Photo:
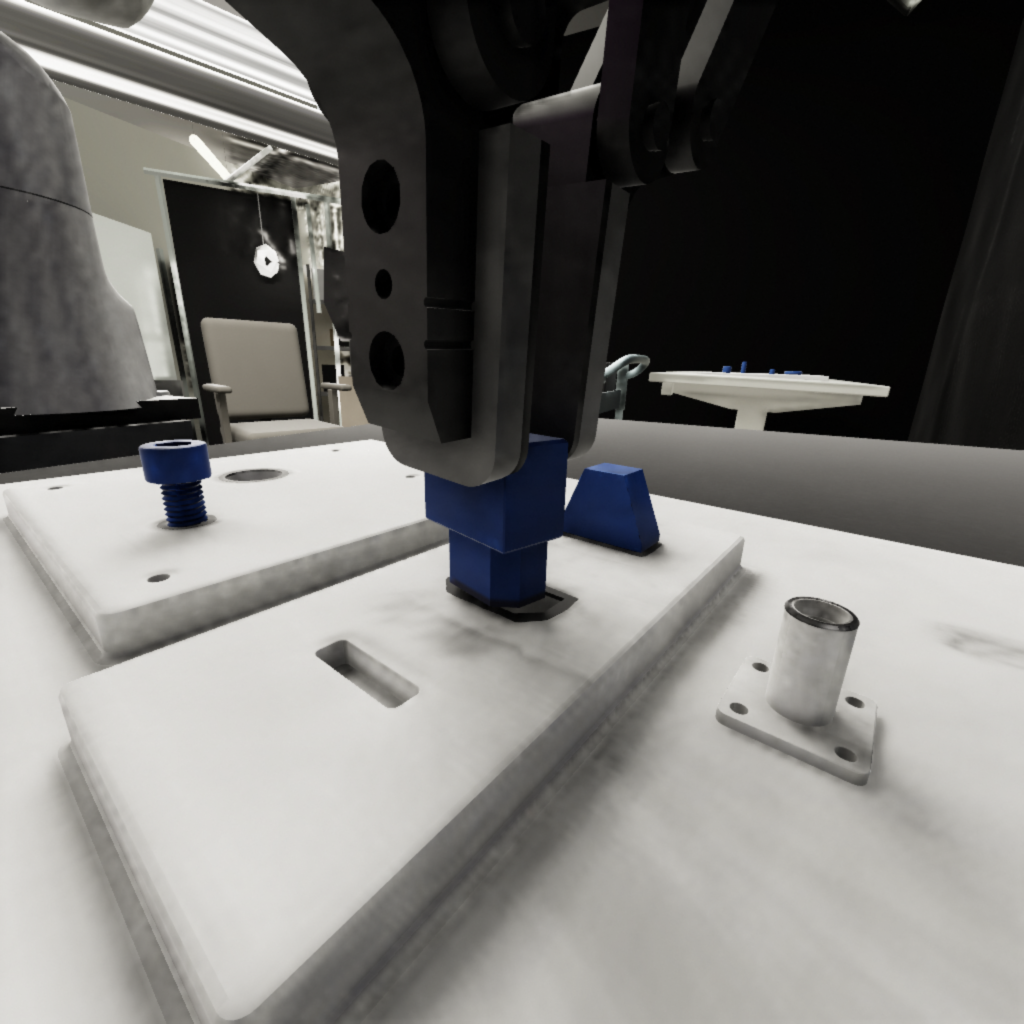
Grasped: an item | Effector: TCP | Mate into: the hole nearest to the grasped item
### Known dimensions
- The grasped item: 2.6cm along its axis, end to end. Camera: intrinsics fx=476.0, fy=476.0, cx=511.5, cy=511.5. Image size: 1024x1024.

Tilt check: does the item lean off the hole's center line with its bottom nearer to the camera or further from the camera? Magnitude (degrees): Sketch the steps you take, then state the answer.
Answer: If it were straight, the item would be seen about 64° from end-on
It's seen about 65° from end-on
Its rear end leans 65 - 64 = 1° further from the camera, so its bottom points nearer to the camera
Answer: Nearer, 1°
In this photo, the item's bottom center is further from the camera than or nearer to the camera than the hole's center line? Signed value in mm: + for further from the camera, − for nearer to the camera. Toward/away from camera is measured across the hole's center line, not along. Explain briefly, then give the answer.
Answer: Bottom at (490, 586), hole at (505, 591)
Gap along the axis ≈ 2.1 mm
Pushed straight in, it lands at (490, 597)
Its miss has a component of 5.7 px nearer to the camera
Scale that way ≈ 2.7 px/mm
Offset = 5.7 / 2.7 = 2.1 mm
Answer: -2.1
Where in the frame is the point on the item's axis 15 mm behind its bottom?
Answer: (491, 500)
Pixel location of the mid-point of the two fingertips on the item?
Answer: (493, 410)
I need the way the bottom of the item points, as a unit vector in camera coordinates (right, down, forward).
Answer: [-0.02, 0.96, 0.29]
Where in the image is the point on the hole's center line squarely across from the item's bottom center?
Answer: (505, 581)
